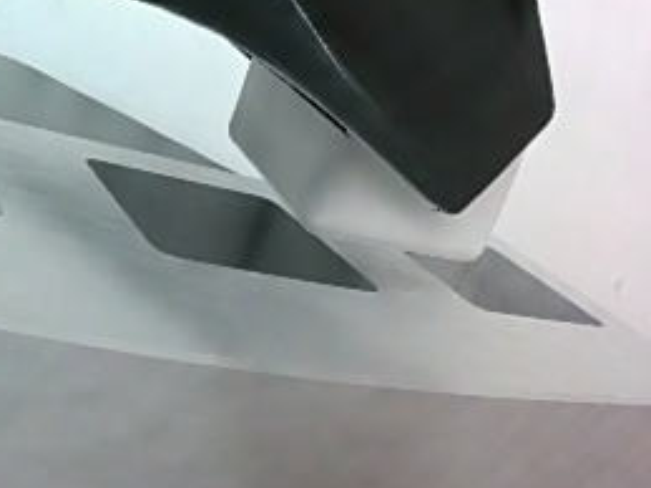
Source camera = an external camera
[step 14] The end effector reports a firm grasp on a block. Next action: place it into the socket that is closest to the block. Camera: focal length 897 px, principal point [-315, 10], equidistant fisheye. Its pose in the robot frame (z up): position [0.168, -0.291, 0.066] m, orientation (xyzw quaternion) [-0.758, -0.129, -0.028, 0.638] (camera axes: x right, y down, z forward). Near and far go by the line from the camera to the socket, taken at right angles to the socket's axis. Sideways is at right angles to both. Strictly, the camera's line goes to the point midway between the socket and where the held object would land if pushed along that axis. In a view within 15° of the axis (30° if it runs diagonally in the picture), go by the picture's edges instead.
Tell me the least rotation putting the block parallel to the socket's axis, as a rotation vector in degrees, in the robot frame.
[-6, 1, 0]

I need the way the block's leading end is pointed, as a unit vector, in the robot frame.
[0.02, 0.11, -0.99]

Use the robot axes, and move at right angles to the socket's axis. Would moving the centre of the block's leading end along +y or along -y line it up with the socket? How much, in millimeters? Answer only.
+y, 4 mm

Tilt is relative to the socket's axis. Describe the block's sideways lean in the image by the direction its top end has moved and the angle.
Right, 2°

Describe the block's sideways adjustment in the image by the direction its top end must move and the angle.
Left, 2°

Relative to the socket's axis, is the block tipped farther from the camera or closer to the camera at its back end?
Closer

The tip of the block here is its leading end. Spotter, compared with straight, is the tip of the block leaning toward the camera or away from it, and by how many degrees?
Away from the camera, 6°
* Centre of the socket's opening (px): [224, 221]
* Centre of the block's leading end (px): [345, 201]
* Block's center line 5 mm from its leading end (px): [358, 169]
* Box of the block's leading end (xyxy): [219, 138, 477, 270]
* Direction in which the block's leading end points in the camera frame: [-0.17, 0.94, 0.28]
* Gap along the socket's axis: 8 mm
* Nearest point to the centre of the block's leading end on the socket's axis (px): [242, 171]
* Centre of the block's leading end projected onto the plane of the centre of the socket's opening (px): [326, 250]
